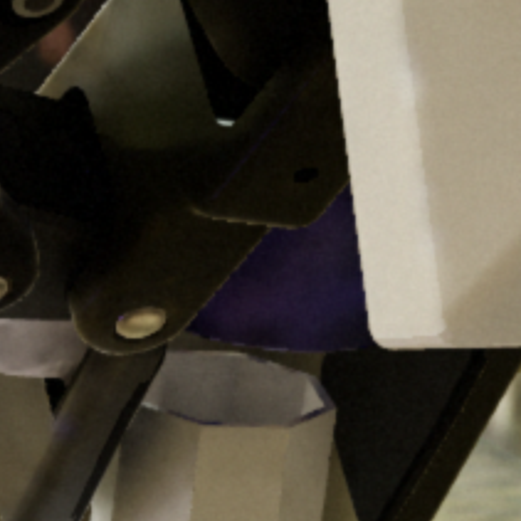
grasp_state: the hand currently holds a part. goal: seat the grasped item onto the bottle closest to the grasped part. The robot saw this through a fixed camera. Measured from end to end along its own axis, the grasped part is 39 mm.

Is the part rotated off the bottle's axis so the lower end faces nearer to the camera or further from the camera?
further

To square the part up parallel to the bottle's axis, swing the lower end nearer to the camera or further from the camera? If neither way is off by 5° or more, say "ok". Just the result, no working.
ok

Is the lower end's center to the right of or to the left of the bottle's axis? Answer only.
right

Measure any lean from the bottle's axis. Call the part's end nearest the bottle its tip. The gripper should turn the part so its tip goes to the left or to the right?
So the tip goes to the right.

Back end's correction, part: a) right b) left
b

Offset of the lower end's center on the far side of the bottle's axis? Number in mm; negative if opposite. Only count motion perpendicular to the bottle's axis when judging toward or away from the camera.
-1.2

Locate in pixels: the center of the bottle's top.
(222, 388)

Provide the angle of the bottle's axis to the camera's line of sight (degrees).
70

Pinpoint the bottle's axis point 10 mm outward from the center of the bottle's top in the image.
(234, 296)

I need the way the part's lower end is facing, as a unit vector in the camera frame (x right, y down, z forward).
[-0.15, 0.89, 0.43]

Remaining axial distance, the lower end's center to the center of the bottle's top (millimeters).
12.2 mm
